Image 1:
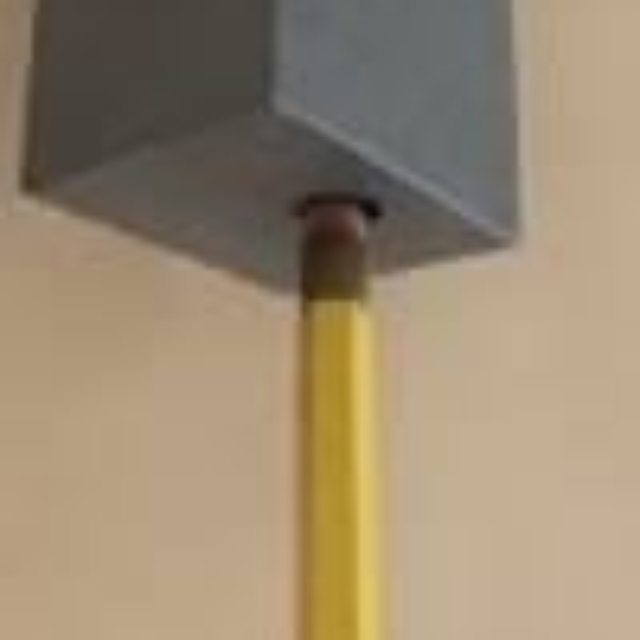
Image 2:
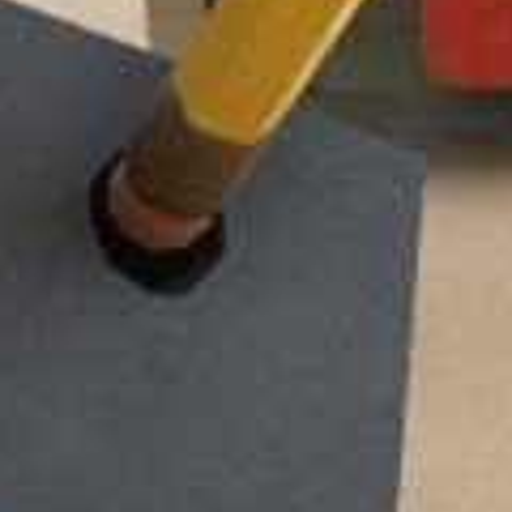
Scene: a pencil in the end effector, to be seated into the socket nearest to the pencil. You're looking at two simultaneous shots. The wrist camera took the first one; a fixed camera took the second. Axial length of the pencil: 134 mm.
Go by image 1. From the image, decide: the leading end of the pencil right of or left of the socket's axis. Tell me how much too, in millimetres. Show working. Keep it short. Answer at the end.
Leading end at (333, 217), socket at (337, 211)
Gap along the axis ≈ 1.1 mm
Pushed straight in, it lands at (333, 208)
Its miss has a component of 3.5 px left
Scale that way ≈ 8.92 px/mm
Offset = 3.5 / 8.92 = 0.4 mm
Final answer: 0.4 mm left

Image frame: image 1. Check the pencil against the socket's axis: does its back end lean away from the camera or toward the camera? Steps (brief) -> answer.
If it were straight, the pencil would be seen about 68° from end-on
It's seen about 50° from end-on
Its back end leans 68 - 50 = 18° toward the camera, so its leading end points away from the camera
Final answer: toward

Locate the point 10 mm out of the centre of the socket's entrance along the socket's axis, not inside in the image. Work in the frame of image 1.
(336, 294)

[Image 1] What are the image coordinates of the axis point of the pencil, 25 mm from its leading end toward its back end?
(334, 405)

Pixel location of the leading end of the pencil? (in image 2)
(155, 206)

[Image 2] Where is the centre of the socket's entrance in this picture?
(158, 217)

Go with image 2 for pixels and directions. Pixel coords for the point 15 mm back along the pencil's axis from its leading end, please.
(233, 85)

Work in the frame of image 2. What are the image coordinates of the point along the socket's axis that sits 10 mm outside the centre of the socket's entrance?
(241, 175)

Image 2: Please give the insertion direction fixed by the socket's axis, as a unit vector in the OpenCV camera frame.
[-0.60, 0.35, 0.72]

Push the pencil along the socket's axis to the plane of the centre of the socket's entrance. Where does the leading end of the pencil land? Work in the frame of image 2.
(147, 210)

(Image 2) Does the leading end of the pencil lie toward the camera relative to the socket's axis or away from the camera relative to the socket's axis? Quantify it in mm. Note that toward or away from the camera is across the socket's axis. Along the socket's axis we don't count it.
0.6 mm toward
